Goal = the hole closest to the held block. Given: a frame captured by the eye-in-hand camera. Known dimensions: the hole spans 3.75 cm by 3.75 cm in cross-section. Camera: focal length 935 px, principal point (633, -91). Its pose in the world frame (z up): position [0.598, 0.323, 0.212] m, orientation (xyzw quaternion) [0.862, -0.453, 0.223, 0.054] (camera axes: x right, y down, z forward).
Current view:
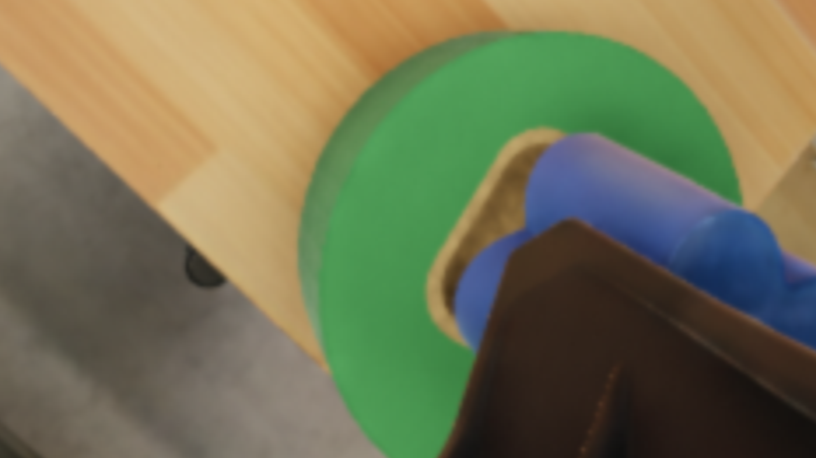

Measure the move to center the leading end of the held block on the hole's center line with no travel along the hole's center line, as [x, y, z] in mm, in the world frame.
[-1.5, -11.4, 0.0]

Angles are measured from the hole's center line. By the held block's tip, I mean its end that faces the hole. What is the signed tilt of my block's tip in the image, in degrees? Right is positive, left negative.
-4°

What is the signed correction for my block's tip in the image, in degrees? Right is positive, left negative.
4°

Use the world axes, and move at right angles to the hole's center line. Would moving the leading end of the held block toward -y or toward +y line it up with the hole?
-y

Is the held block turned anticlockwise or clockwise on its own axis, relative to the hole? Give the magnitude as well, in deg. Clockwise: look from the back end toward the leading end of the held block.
2 degrees clockwise

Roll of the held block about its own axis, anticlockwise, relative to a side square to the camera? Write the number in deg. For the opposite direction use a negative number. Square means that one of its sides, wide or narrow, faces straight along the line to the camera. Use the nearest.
4

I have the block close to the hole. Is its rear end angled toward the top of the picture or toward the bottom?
Bottom

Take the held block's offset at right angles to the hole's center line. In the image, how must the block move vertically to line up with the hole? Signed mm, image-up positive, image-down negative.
-7 mm

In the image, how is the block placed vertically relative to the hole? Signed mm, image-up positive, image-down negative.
+7 mm

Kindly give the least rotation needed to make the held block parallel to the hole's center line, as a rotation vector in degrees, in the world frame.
[-8, 4, 0]

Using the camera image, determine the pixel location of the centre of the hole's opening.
(555, 258)

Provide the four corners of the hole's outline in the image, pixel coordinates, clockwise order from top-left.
(530, 124), (672, 217), (580, 393), (422, 305)

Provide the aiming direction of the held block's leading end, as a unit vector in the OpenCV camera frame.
[-0.50, -0.03, 0.87]

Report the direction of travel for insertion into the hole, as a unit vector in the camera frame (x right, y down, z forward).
[-0.43, 0.11, 0.89]

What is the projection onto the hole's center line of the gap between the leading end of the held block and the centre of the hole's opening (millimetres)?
36

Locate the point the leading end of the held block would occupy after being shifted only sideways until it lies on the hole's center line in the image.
(637, 309)

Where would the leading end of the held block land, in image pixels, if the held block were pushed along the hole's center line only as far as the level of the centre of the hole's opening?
(513, 223)

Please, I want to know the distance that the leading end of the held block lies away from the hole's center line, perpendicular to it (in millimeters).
12
